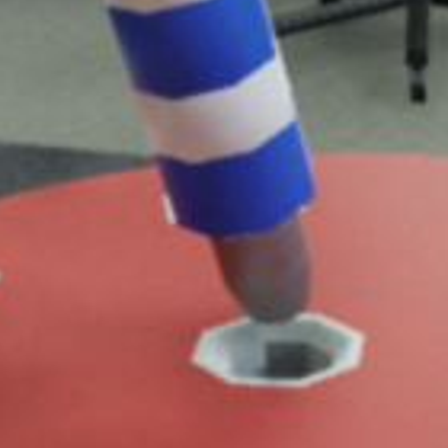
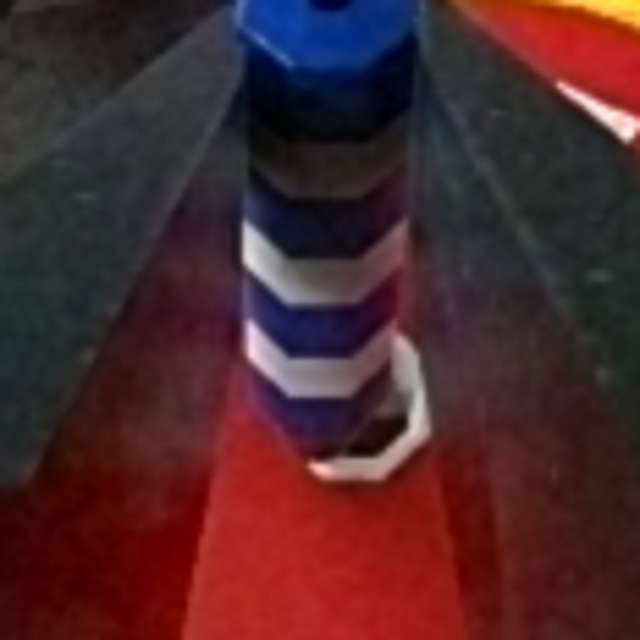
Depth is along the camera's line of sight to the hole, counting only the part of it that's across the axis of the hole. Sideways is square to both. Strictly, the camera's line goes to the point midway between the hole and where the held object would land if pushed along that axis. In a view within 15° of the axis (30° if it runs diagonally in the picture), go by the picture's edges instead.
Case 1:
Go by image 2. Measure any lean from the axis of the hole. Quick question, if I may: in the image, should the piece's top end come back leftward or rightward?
It should come back 13° leftward.

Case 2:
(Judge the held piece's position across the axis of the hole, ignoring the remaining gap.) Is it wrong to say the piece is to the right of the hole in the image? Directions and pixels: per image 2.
Yes

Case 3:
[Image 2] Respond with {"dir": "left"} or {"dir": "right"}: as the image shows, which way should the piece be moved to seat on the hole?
{"dir": "right"}

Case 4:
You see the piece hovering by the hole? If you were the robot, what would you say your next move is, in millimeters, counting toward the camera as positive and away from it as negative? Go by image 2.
-1.4 mm
